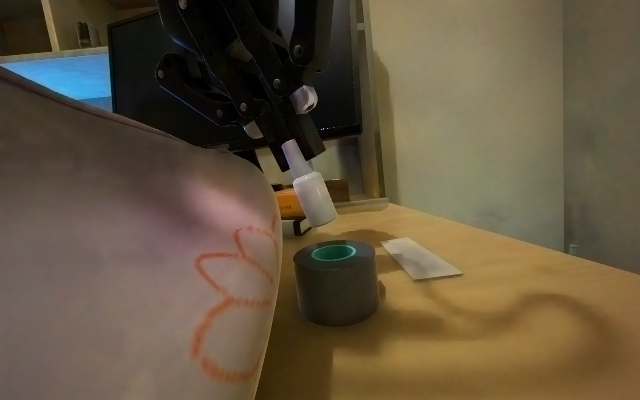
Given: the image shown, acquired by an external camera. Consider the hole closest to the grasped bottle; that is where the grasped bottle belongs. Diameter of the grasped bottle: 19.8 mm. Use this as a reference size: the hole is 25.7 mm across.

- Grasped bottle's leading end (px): (324, 221)
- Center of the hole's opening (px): (333, 252)
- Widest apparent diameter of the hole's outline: 39 px
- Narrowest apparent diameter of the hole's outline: 14 px
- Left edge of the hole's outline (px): (313, 254)
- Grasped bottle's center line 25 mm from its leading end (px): (310, 187)
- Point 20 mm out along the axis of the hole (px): (330, 222)
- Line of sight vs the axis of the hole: 70.6 degrees
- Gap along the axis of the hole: 20.2 mm
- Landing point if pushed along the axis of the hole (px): (327, 250)
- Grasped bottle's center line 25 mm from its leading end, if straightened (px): (320, 184)
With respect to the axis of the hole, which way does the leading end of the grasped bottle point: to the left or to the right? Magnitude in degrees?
Right, 15.5 degrees
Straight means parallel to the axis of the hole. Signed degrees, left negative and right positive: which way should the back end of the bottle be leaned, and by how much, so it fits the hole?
+15.5°
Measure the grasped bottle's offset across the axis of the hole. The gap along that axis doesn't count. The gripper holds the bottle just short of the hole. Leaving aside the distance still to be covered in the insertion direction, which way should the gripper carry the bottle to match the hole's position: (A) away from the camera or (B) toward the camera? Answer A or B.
B
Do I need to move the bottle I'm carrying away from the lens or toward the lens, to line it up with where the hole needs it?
I need to move it toward the lens.
